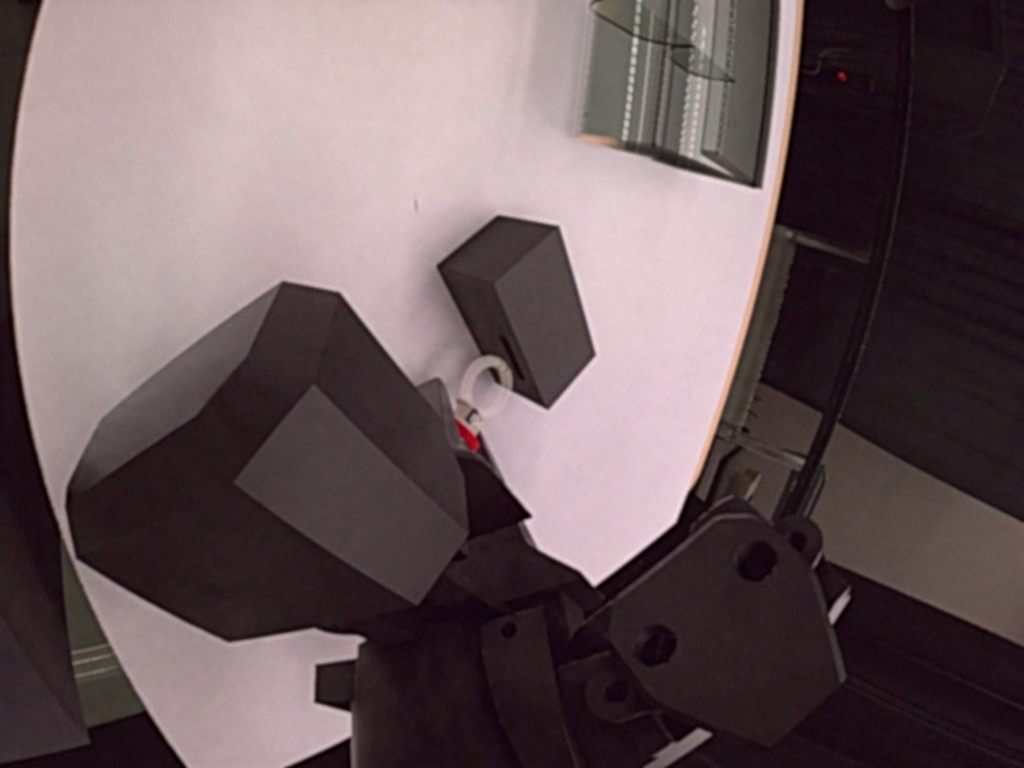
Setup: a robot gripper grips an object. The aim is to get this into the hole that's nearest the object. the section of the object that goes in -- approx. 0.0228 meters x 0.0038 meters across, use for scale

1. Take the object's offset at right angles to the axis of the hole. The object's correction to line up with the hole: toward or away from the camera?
Toward
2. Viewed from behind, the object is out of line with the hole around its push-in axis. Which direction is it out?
Counterclockwise
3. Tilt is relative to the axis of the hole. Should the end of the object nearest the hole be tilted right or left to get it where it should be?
right
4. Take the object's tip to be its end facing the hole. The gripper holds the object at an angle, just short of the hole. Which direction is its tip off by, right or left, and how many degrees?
Left, 5 degrees
